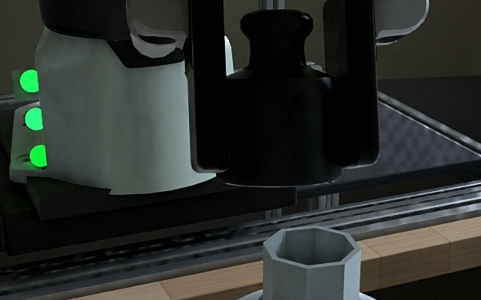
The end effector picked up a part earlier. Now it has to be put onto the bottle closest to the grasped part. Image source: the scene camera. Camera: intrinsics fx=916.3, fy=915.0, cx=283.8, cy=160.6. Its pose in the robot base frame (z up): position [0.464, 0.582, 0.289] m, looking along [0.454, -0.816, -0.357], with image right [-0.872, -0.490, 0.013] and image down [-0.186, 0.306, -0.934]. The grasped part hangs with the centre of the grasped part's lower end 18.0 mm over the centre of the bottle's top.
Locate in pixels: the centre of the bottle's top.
[311, 245]
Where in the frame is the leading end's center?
[279, 179]
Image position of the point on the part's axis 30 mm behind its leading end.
[277, 41]
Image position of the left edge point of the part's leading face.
[216, 180]
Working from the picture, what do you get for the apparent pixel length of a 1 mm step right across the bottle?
4.3
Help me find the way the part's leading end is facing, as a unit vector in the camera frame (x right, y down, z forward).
[0.02, 0.99, 0.11]
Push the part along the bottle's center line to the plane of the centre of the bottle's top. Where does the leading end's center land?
[278, 253]
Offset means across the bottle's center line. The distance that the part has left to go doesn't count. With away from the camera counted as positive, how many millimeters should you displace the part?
4.3 mm
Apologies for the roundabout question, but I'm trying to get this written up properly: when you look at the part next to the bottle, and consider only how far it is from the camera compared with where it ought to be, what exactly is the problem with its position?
It's too close to the camera
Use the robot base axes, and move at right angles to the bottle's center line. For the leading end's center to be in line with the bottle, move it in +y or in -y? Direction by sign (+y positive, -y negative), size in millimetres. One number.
-7.4
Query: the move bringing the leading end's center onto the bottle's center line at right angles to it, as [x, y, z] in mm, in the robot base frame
[-4.7, -7.4, 0.0]
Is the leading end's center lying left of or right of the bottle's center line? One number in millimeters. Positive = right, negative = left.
-7.6
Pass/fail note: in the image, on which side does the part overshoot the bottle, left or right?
Left
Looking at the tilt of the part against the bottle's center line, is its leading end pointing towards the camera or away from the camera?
Towards
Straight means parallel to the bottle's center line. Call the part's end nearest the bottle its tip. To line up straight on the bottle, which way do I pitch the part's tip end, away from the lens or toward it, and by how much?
Away from the lens, 15°
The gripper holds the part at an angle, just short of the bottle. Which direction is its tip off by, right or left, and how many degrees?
Right, 2 degrees
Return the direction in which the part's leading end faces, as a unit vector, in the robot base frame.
[-0.15, 0.21, -0.97]
